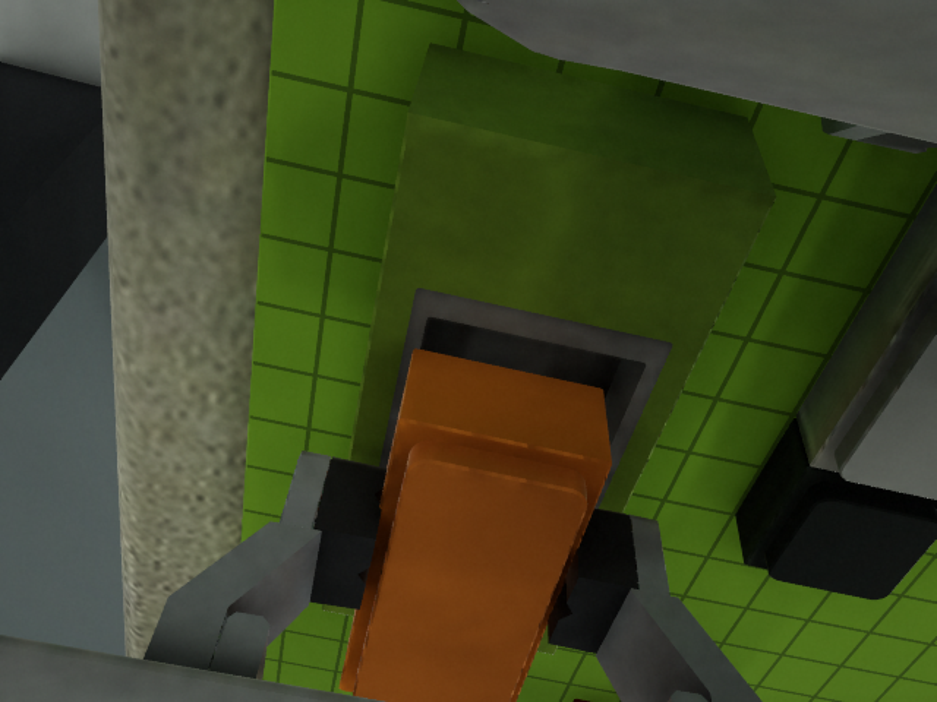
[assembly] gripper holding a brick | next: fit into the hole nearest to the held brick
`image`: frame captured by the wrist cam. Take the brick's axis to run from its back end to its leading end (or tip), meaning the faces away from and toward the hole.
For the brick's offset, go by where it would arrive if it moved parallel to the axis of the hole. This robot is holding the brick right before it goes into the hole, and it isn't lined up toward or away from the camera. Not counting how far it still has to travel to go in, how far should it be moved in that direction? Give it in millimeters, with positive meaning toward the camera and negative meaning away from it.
+2.2 mm

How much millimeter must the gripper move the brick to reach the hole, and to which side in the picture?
3.9 mm to the right

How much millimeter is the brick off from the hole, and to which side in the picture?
3.9 mm to the left

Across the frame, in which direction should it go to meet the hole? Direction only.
right

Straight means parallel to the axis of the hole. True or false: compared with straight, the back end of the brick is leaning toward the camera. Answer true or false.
true

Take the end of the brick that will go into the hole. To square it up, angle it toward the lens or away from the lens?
Toward the lens

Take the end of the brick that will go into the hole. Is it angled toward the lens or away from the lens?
Away from the lens
